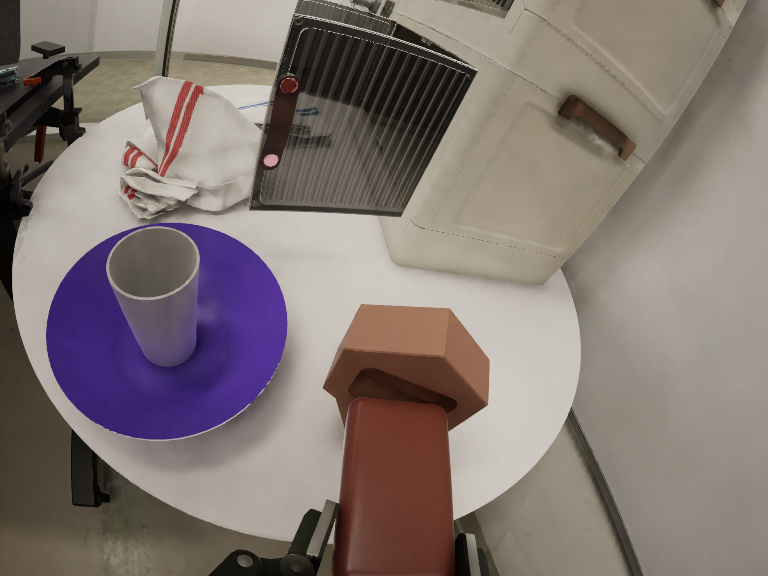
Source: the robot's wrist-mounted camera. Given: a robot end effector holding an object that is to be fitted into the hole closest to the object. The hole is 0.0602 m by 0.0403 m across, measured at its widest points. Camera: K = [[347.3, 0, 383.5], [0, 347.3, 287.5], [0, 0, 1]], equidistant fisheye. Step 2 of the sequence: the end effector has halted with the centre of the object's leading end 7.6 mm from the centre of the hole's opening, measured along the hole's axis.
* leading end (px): (395,410)
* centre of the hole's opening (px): (401,399)
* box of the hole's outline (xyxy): [344, 363, 463, 426]
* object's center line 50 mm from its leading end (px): (393,493)
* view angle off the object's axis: 61.7 degrees
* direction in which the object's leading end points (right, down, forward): [0.04, -0.66, 0.75]
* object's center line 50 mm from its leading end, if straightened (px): (375,491)
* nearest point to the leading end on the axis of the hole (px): (398,410)
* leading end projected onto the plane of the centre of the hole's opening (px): (397,399)
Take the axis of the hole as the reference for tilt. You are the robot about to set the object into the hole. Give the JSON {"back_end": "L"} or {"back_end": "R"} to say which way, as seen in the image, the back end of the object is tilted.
{"back_end": "R"}
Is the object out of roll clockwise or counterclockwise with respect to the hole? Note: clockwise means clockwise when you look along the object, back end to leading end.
counterclockwise
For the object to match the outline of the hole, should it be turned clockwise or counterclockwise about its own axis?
clockwise
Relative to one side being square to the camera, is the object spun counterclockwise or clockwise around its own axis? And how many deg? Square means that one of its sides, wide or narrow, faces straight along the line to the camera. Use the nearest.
clockwise, 10.7 degrees
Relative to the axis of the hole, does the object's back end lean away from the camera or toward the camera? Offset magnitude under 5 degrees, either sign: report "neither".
neither
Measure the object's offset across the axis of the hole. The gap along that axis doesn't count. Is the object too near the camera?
No
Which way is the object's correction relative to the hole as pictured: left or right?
Right
